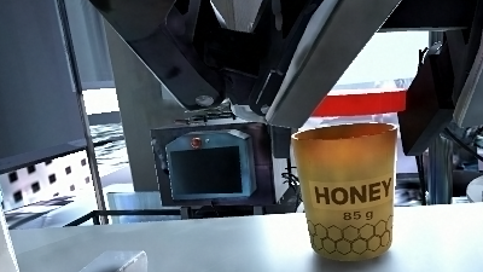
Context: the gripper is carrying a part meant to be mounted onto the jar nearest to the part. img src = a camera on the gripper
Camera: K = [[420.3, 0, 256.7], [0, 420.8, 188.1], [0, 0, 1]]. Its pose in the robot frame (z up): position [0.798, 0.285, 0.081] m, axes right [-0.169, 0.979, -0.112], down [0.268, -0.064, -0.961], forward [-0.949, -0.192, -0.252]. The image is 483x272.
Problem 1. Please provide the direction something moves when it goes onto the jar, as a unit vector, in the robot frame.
[0.00, 0.00, -1.00]
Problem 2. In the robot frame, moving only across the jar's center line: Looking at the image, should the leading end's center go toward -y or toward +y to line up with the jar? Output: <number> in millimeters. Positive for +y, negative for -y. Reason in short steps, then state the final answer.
Move to the right ≈ -0.1 mm, along [0.02, 1.00, 0.00]
Move further from the camera ≈ 7.1 mm, along [-1.00, 0.02, 0.00]
y: -0.1 × 1.0 + 7.1 × 0.02 = 0.0 mm
Answer: 0.0
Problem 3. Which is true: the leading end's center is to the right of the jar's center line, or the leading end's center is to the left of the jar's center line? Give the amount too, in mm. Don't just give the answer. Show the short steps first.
Leading end at [341, 111], jar at [342, 130]
Gap along the axis ≈ 8.8 mm
Pushed straight on, it lands at [343, 132]
Its miss has a component of 0.3 px to the right
Scale that way ≈ 2.41 px/mm
Offset = 0.3 / 2.41 = 0.1 mm
Answer: Right, 0.1 mm
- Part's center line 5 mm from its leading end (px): [341, 98]
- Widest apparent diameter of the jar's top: 108 px
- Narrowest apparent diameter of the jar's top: 15 px
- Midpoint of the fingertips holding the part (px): [341, 137]
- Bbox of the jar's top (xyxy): [290, 122, 398, 139]
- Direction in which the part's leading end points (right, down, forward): [0.05, 0.97, 0.25]
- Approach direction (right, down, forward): [0.11, 0.96, 0.25]
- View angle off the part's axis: 85°
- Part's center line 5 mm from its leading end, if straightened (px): [341, 98]
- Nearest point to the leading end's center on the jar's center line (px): [341, 109]
